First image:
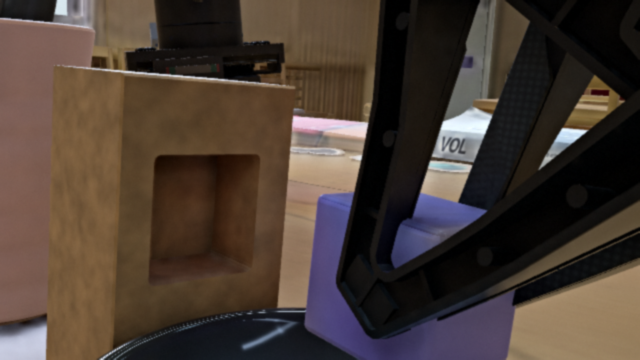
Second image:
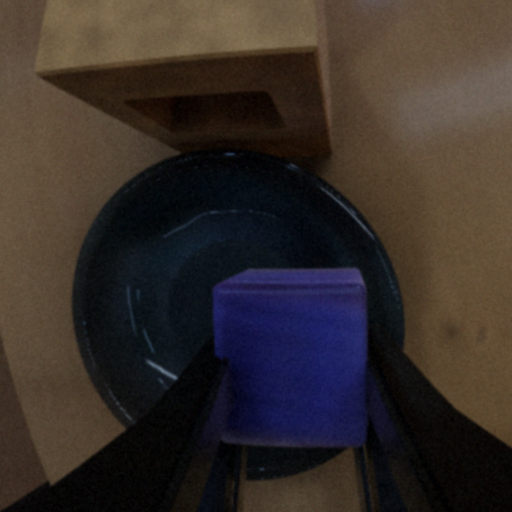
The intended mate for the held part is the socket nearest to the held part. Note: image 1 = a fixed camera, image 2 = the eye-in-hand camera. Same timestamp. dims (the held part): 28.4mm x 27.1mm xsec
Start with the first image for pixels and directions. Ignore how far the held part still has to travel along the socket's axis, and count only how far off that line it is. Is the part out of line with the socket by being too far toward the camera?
No
